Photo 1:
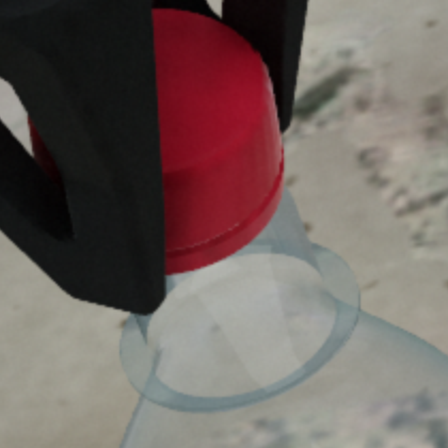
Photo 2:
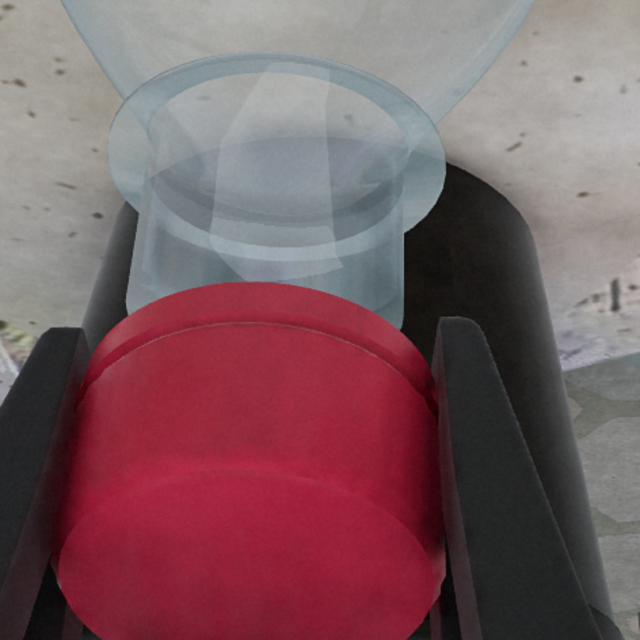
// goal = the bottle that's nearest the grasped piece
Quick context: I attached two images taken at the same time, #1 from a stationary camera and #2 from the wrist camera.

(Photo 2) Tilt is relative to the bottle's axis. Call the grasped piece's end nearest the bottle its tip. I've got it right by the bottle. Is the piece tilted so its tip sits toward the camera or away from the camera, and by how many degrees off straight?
Tip away from the camera, 14°

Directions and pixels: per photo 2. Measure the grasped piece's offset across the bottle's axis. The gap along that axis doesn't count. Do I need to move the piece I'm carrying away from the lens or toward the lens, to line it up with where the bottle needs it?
I need to move it toward the lens.

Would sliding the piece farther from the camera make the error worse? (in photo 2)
Yes

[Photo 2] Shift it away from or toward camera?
Toward
